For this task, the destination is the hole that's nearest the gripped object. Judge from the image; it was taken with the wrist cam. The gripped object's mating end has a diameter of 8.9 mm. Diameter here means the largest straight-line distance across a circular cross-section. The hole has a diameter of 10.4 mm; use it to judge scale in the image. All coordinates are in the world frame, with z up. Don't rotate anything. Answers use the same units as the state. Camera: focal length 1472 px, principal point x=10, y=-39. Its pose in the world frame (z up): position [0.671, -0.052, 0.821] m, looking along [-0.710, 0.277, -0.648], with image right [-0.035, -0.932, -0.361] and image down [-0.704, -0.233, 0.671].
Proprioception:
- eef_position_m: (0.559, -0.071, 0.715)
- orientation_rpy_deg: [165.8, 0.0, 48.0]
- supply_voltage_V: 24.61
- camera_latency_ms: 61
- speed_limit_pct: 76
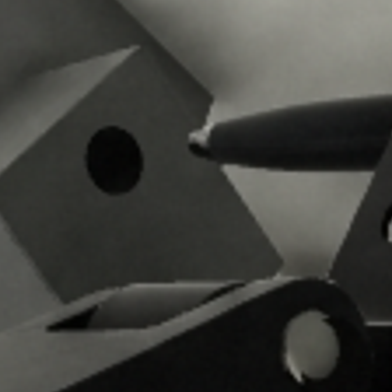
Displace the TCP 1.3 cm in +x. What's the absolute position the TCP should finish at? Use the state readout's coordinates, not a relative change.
(0.572, -0.071, 0.715)

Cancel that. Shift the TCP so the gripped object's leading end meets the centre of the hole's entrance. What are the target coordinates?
(0.542, -0.057, 0.709)
